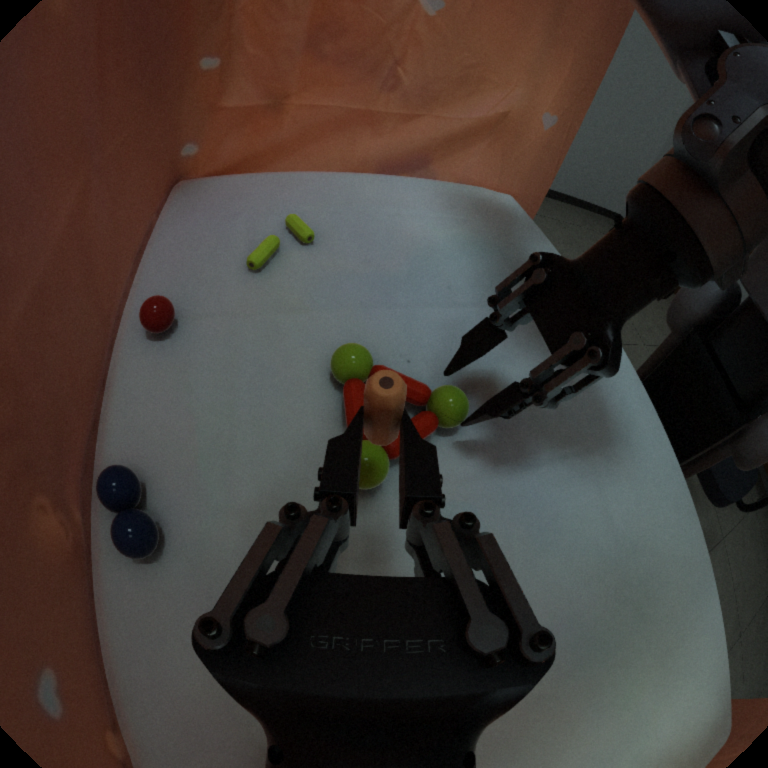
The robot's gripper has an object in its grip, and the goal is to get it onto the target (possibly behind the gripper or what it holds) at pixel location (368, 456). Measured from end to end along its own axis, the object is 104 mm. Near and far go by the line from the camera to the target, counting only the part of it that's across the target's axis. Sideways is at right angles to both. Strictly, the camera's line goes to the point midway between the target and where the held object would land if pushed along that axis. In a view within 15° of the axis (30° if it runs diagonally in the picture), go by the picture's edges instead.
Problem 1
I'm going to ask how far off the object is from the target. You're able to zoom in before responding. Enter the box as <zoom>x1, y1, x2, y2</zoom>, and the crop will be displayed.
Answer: <zoom>330, 400, 430, 500</zoom>
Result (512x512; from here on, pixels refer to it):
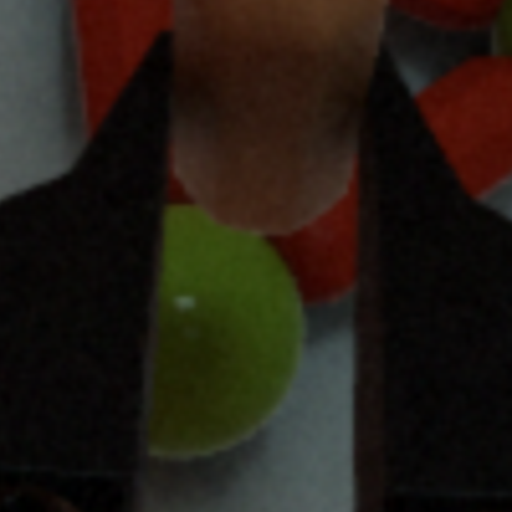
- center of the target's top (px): (195,287)
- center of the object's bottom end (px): (251,268)
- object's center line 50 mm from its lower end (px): (271,70)
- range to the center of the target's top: 23.2 cm
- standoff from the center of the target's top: 20.2 mm
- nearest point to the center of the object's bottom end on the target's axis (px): (222,228)
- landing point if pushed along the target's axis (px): (223,324)
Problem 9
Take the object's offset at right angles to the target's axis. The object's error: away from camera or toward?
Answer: Toward the camera.
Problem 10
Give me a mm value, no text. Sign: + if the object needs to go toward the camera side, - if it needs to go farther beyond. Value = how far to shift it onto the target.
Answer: -2.9
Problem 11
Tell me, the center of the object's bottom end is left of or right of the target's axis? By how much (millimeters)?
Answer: right, 5.1 mm
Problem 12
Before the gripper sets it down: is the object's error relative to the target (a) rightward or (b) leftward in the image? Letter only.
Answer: a
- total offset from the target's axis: 5.9 mm
